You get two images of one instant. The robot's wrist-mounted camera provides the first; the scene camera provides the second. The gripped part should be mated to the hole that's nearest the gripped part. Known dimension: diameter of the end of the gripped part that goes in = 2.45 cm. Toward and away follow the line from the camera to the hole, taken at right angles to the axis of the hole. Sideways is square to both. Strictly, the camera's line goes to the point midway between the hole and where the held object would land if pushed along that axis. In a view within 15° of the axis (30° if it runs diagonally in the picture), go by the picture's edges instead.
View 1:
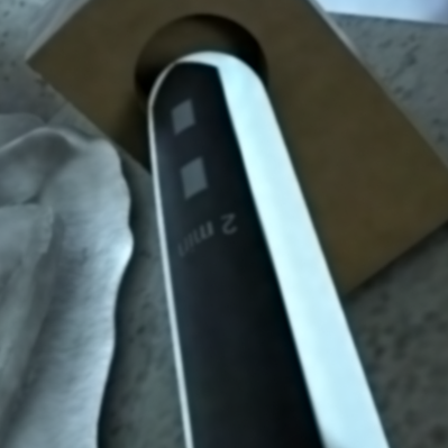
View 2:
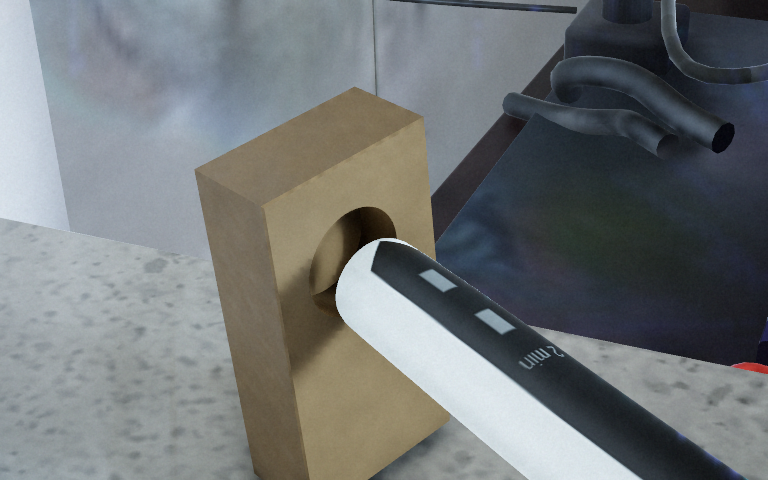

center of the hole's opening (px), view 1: (201, 80)
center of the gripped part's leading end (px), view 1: (206, 101)
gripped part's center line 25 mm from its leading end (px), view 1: (221, 171)
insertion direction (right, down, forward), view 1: [-0.12, -0.58, 0.80]
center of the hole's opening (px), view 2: (354, 262)
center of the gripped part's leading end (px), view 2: (371, 279)
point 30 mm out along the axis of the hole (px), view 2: (443, 312)
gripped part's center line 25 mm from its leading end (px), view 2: (442, 331)
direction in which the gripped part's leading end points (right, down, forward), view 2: [-0.64, -0.44, 0.63]
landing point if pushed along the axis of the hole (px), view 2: (351, 268)
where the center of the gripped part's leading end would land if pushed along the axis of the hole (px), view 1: (202, 87)
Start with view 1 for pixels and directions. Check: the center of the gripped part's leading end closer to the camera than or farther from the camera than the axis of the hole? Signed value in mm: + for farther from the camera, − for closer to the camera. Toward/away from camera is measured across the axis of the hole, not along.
1.6
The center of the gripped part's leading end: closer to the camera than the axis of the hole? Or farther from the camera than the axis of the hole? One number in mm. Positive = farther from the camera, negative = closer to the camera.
1.6
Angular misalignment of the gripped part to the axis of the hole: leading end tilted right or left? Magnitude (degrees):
1.4° right
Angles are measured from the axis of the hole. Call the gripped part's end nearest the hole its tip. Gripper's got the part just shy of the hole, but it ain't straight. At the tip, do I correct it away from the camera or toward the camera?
Away
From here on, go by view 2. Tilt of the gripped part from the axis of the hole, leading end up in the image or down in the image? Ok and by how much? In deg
5.1° up
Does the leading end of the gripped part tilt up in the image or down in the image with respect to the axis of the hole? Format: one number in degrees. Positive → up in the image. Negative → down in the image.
5.1
